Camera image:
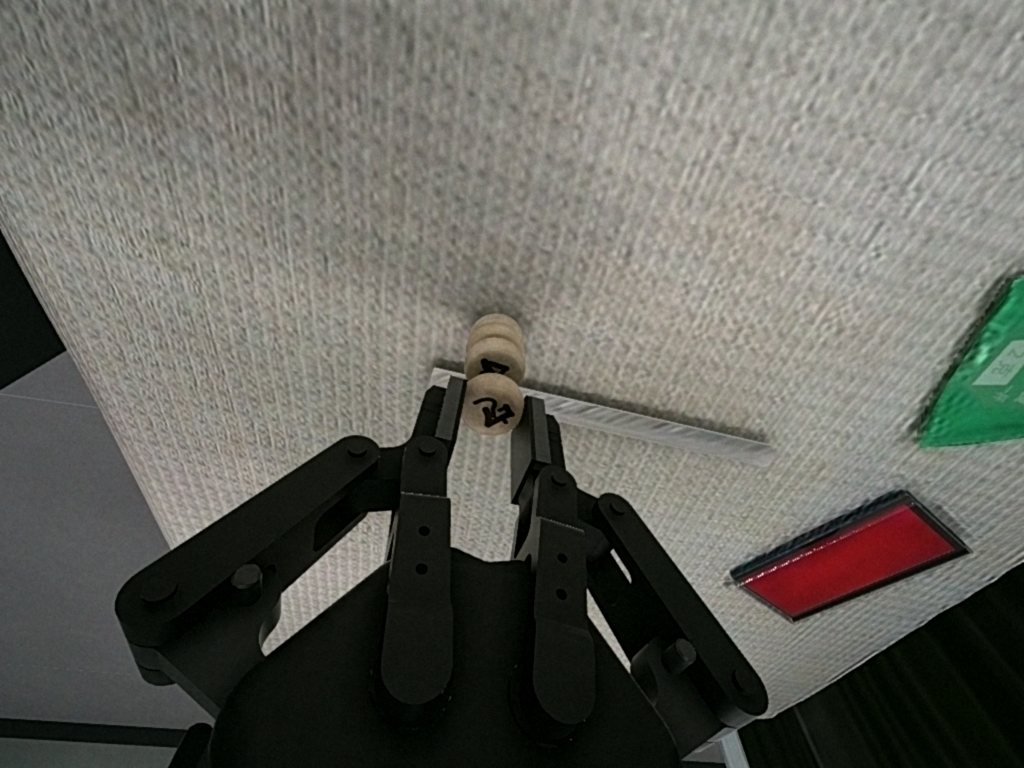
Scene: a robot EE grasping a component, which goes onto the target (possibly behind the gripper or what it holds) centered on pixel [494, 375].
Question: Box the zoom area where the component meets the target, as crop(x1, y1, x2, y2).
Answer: crop(430, 320, 540, 430)
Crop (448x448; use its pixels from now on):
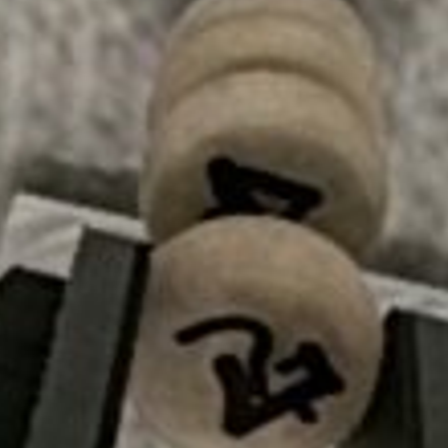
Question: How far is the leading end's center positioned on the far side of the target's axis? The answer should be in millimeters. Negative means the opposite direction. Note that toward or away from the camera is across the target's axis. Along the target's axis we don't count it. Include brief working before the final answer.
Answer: Leading end at (253, 310), target at (261, 225)
Gap along the axis ≈ 6.6 mm
Pushed straight on, it lands at (256, 271)
Its miss has a component of 45.9 px away from the camera
Scale that way ≈ 8.16 px/mm
Offset = 45.9 / 8.16 = 5.6 mm
So: 5.6
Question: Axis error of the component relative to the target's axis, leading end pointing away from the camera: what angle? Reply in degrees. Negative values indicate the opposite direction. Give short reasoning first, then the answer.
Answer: If it were straight, the component would be seen about 37° from end-on
It's seen about 36° from end-on
Its rear end leans 37 - 36 = 1° towards the camera, so its leading end points away from the camera
So: 1
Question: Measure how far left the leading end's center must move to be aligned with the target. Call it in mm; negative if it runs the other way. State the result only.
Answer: -0.1
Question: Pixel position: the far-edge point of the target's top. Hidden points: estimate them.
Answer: (254, 319)
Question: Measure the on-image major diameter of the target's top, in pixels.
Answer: 236
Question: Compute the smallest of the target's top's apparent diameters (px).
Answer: 193
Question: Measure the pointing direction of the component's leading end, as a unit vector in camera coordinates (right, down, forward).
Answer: [0.01, -0.57, 0.82]
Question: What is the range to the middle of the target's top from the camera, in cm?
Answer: 17.2 cm
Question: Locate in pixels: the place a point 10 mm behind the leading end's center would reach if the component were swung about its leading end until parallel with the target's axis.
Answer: (248, 375)
